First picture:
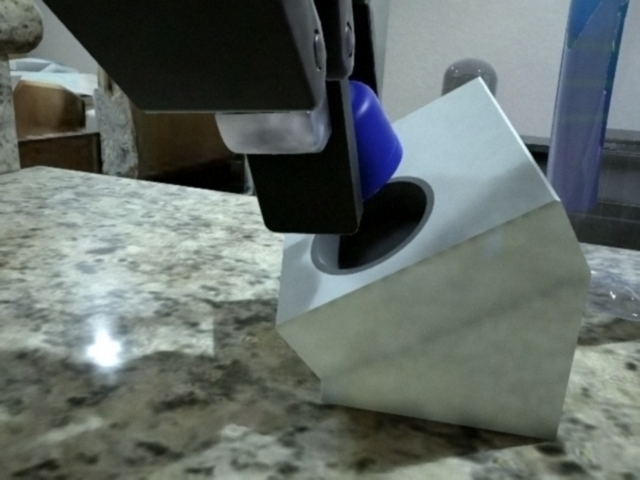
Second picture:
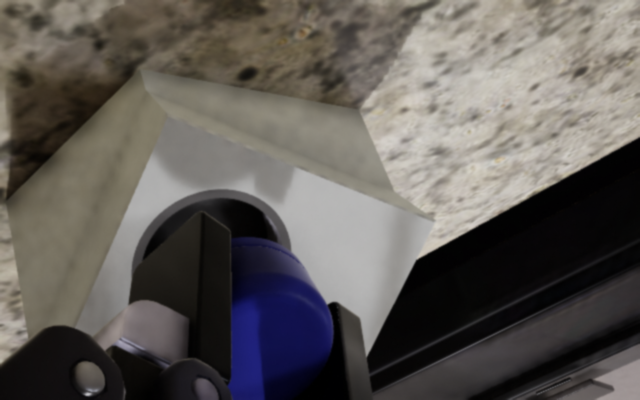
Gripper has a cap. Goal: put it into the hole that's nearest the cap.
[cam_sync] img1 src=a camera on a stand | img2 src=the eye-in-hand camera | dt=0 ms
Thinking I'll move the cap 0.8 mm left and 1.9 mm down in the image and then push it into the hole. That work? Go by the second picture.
Not yet. That move goes the wrong way. Swing the cap's tail end 4 degrees right and 3 degrees up in the image, pivoting on its leading end. Shift the cap 0.8 mm left and 1.9 mm up in the image. Then push it straight in.
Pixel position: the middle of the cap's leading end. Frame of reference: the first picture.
(345, 174)
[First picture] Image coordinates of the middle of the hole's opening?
(369, 222)
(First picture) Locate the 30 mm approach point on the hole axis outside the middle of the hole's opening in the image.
(307, 130)
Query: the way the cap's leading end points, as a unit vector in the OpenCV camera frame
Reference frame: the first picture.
[0.46, 0.70, 0.55]
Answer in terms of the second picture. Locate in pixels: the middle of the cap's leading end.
(238, 303)
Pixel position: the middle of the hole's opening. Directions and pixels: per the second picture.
(214, 266)
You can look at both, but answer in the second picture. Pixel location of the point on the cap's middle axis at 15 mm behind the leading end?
(256, 344)
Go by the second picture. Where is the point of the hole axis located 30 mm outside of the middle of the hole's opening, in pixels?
(257, 332)
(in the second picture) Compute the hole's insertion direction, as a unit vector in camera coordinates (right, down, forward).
[-0.39, -0.33, 0.86]
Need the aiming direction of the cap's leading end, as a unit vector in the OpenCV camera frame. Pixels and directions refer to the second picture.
[-0.32, -0.39, 0.87]
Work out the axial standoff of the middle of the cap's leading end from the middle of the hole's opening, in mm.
14.9 mm
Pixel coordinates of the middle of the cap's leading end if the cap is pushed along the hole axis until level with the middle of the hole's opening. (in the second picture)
(218, 273)
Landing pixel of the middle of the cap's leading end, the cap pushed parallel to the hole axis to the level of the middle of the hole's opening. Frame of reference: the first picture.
(373, 217)
